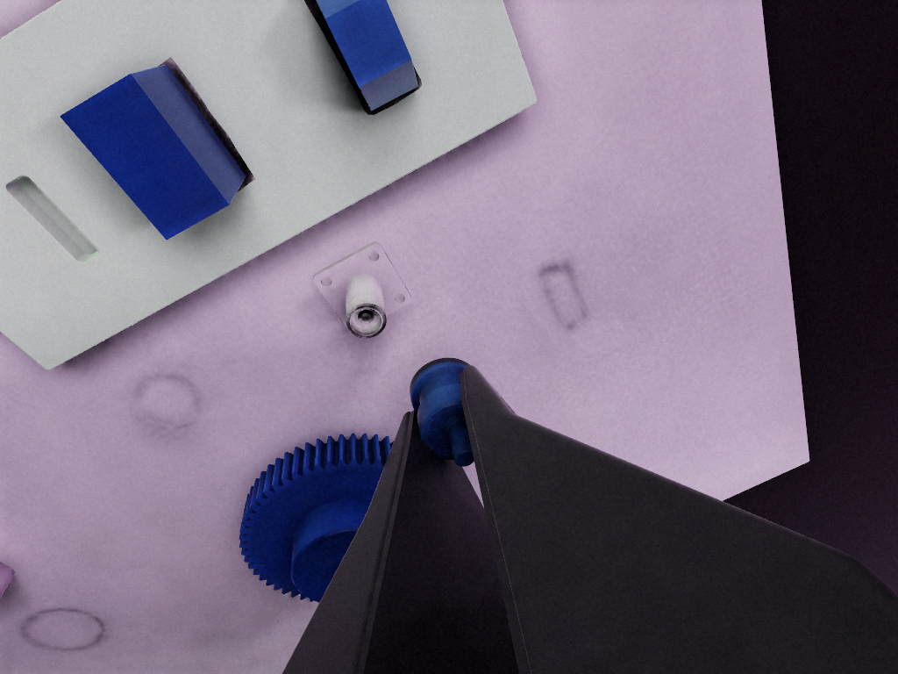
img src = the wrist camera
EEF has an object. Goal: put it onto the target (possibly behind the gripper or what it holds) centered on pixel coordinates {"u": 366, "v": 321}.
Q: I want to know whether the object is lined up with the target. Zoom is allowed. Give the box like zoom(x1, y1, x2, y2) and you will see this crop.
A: zoom(250, 210, 550, 510)
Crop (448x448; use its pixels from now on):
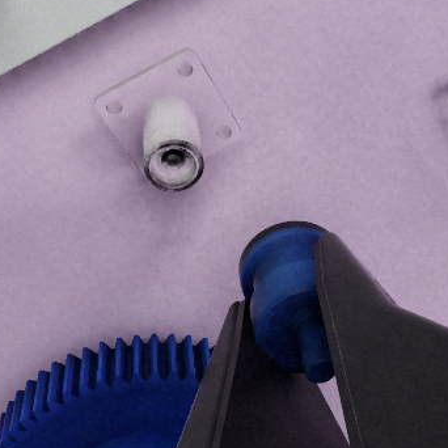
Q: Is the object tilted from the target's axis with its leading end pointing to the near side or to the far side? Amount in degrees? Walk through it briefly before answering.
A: If it were straight, the object would be seen about 38° from end-on
It's seen about 35° from end-on
Its rear end leans 38 - 35 = 3° to the near side, so its leading end points to the far side
So: far side, 3°
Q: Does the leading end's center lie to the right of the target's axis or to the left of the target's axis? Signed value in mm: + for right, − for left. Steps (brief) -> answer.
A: Leading end at [290, 264], target at [174, 167]
Gap along the axis ≈ 12.4 mm
Pushed straight on, it lands at [277, 215]
Its miss has a component of 92.3 px right
Scale that way ≈ 6.93 px/mm
Offset = 92.3 / 6.93 = 13.3 mm
So: 13.3
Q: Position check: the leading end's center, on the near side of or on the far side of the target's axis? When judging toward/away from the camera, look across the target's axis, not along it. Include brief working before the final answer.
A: Leading end at [290, 264], target at [174, 167]
Gap along the axis ≈ 12.4 mm
Pushed straight on, it lands at [277, 215]
Its miss has a component of 66.2 px to the far side
Scale that way ≈ 5.89 px/mm
Offset = 66.2 / 5.89 = 11.2 mm
So: far side
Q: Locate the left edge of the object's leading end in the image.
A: [238, 274]
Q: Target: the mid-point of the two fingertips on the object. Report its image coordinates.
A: [313, 298]
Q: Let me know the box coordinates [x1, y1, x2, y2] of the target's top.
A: [143, 140, 204, 193]
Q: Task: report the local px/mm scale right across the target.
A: 7.2
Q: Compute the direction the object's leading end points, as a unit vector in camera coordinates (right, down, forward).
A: [-0.16, -0.47, 0.87]
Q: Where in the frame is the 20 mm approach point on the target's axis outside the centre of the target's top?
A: [180, 249]
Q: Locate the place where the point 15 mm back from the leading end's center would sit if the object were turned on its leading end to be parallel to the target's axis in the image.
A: [311, 338]
